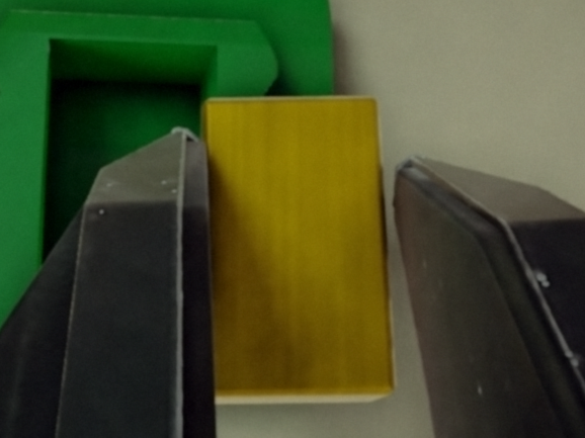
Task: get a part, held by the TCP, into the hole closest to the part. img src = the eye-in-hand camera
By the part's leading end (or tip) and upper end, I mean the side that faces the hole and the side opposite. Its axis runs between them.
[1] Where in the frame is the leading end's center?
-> [286, 264]

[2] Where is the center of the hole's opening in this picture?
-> [129, 173]

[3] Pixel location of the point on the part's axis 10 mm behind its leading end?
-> [292, 247]

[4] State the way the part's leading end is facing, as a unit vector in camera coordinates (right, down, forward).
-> [0.01, 0.32, 0.95]

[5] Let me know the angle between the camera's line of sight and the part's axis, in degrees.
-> 9

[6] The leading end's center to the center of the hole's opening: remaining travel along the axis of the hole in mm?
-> Hard to tell when looking along the axis: about 0 to 14 mm. A side view would help.

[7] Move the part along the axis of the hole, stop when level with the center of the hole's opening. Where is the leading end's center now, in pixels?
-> [282, 266]

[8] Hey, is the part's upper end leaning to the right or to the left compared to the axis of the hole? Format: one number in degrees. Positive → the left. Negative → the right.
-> 7

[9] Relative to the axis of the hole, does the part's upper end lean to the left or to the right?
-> left

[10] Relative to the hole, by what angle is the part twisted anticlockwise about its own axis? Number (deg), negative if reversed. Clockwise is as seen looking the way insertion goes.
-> 1

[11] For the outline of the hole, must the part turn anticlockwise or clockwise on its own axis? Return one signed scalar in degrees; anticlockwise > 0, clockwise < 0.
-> -1

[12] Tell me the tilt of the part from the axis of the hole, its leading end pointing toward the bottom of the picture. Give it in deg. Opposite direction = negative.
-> 2

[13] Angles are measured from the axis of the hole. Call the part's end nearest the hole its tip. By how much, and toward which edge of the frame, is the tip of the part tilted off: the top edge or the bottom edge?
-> 2° toward the bottom edge

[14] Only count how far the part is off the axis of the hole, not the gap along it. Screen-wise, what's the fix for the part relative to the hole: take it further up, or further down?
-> Take it further up on the screen.
